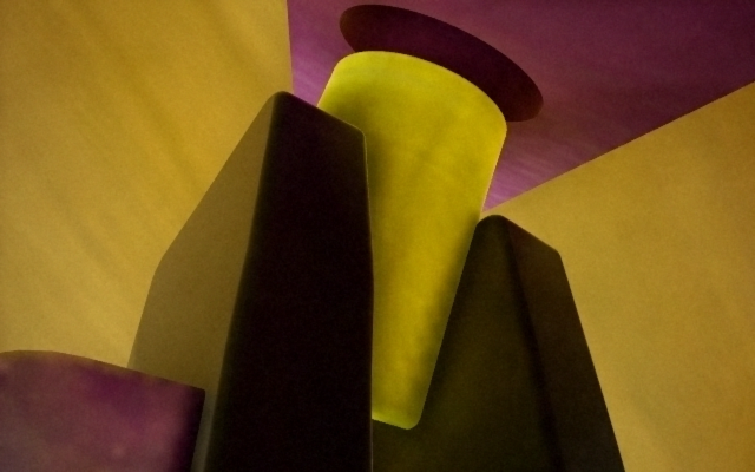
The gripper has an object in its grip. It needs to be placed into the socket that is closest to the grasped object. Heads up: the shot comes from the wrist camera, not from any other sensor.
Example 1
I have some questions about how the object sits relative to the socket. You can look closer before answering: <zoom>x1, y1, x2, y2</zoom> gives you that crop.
<zoom>240, 0, 660, 420</zoom>
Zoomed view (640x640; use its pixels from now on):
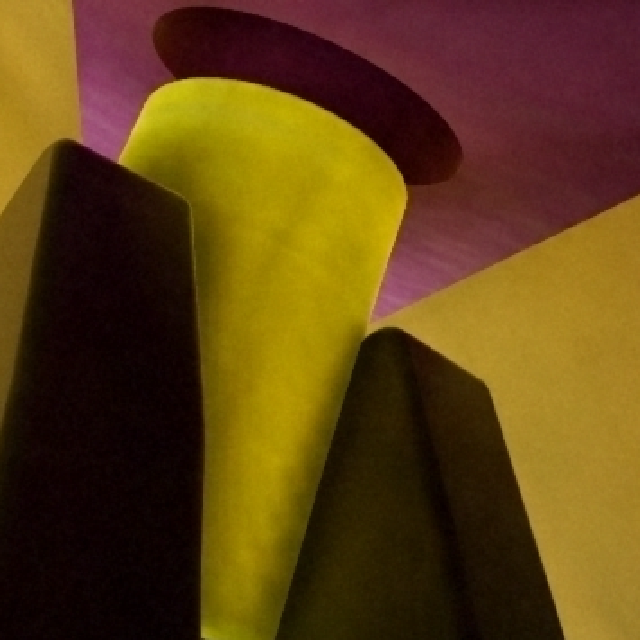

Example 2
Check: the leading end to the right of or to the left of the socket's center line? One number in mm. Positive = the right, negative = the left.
-0.3

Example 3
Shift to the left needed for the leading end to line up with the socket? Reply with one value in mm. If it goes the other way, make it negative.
-0.3

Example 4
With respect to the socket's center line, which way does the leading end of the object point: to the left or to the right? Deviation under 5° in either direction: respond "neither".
neither

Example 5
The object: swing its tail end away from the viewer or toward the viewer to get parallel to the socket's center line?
Away

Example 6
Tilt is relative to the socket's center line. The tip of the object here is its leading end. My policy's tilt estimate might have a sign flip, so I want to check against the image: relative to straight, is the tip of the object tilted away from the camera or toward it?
The tip is tilted away from the camera.
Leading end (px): [274, 159]
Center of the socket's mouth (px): [304, 104]
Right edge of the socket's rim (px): [456, 174]
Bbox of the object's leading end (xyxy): [144, 75, 409, 230]
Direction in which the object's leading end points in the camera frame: [0.35, -0.90, 0.26]
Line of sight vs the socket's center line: 70°
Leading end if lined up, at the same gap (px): [278, 160]
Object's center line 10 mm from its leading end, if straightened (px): [201, 317]
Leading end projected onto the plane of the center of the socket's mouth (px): [299, 103]
